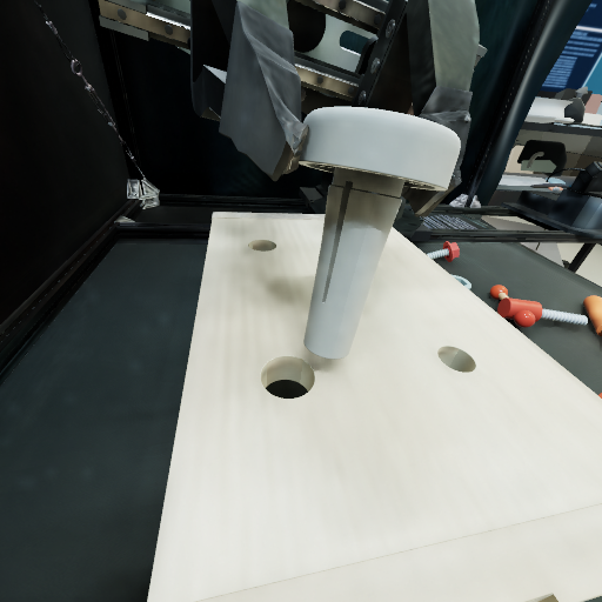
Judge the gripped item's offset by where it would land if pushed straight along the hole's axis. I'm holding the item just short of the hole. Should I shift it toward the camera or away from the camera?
I should shift it toward the camera.
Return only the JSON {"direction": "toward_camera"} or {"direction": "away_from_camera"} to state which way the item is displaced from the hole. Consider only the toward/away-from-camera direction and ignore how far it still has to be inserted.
{"direction": "away_from_camera"}
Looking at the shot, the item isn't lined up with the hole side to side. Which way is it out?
Right
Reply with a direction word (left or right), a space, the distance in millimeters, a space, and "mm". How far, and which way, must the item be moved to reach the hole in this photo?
left 10 mm
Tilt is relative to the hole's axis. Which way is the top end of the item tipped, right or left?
It's tipped right.
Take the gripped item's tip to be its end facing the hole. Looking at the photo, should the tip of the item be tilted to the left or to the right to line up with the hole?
To the right.
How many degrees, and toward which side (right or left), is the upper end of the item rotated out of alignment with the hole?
4° to the right
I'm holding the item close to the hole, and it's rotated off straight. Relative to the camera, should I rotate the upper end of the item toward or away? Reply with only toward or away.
toward
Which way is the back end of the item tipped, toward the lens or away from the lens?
Away from the lens
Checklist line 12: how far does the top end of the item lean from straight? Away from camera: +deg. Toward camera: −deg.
12°
